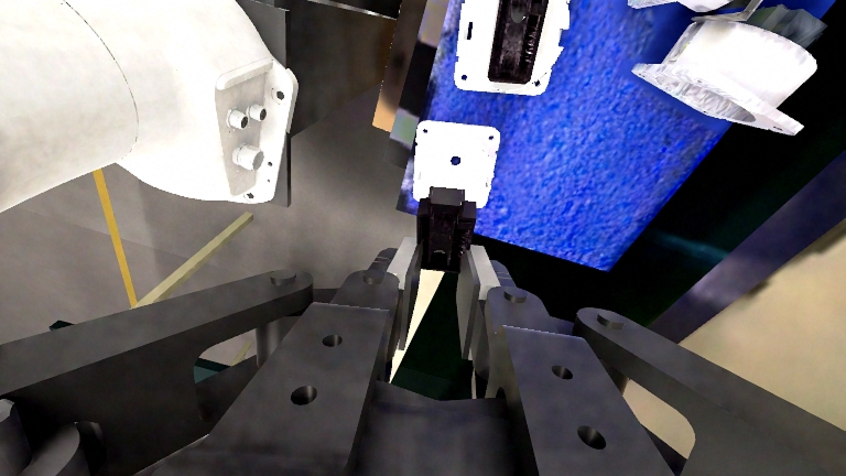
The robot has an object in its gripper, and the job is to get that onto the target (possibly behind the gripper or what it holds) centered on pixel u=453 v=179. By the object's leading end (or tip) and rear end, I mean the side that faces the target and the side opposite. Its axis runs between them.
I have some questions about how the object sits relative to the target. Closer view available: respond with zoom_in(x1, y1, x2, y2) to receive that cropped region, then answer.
zoom_in(290, 50, 570, 330)
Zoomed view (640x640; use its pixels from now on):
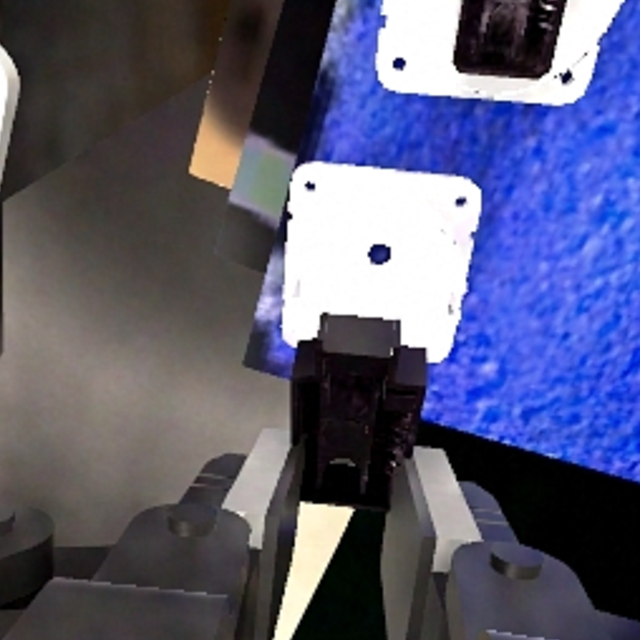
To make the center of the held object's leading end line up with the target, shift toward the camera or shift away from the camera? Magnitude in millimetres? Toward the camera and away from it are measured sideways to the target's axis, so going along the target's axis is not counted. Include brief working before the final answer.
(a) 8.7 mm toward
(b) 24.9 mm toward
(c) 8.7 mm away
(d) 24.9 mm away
Leading end at [355, 402], target at [374, 296]
Gap along the axis ≈ 61.3 mm
Pushed straight on, it lands at [365, 258]
Its miss has a component of 37.1 px toward the camera
Scale that way ≈ 4.25 px/mm
Offset = 37.1 / 4.25 = 8.7 mm
Answer: c
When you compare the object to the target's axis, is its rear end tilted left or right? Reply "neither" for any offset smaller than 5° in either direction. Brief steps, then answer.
Leading end at [355, 402]
10 mm back along its center line: [350, 455]
If it were straight, that would be at [353, 441]
The difference has a component of 2.2 px left
At about 7.27 px/mm, that's 2.2 / 7.27 = 0.3 mm
Its rear end leans asin(0.3 / 10) = 2° that way, so its leading end points right
Answer: neither
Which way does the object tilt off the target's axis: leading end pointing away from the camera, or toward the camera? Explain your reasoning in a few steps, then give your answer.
If it were straight, the object would be seen about 31° from end-on
It's seen about 47° from end-on
Its rear end leans 47 - 31 = 16° away from the camera, so its leading end points toward the camera
Answer: Toward
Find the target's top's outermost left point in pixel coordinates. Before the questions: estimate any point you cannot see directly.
[283, 292]
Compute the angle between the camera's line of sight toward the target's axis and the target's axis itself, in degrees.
23°
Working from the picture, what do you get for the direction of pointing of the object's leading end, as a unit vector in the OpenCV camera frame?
[0.12, -0.76, 0.64]
